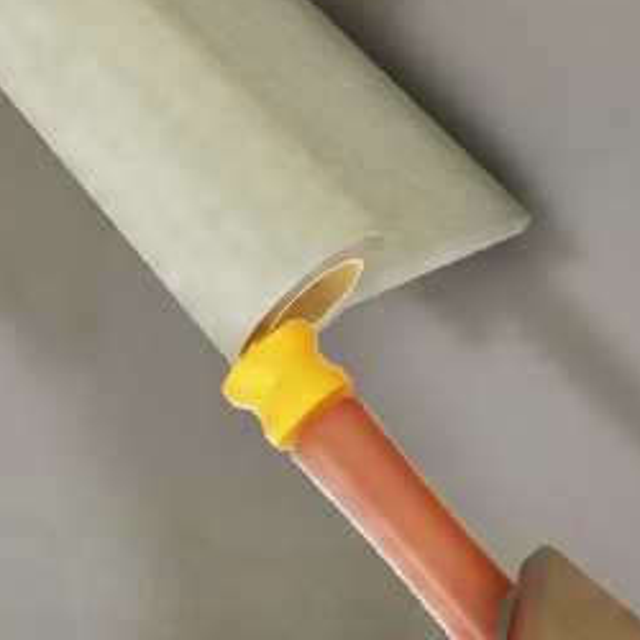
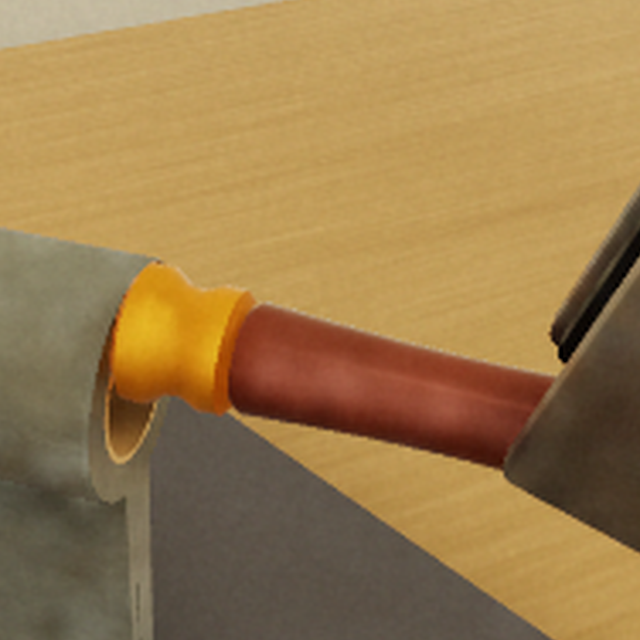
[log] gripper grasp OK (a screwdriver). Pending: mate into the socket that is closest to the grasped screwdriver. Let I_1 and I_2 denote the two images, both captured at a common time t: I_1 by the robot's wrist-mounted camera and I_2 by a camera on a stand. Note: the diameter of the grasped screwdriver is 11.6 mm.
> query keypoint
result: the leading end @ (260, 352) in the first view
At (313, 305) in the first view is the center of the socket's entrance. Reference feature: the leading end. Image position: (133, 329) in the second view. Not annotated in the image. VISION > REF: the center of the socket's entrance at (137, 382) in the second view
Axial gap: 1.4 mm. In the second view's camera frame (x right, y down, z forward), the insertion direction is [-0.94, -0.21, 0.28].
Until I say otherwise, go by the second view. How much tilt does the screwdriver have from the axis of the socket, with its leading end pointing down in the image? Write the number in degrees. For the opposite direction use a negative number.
-2
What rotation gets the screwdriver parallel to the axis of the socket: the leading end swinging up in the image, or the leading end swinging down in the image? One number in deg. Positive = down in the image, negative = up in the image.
2
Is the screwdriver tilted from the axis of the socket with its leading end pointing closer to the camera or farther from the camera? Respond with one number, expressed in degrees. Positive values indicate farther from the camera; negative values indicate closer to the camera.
0
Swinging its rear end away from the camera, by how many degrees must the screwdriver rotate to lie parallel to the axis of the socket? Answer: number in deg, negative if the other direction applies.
0
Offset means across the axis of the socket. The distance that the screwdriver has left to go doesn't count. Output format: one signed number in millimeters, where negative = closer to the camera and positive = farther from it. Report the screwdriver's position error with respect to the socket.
-8.1
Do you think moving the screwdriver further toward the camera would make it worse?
Yes
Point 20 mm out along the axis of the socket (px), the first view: (438, 445)
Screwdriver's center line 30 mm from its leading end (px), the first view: (459, 582)
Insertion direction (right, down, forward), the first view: [-0.62, -0.68, 0.40]
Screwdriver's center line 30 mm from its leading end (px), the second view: (493, 415)
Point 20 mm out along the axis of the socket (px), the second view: (357, 431)
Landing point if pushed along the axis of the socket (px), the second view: (118, 326)
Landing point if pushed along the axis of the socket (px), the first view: (252, 342)
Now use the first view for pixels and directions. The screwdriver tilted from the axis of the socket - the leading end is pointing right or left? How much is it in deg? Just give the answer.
0°
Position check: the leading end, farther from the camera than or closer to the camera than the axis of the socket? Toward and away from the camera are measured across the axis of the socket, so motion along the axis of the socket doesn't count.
Closer
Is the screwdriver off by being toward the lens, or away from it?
Toward the lens, 5.1 mm.
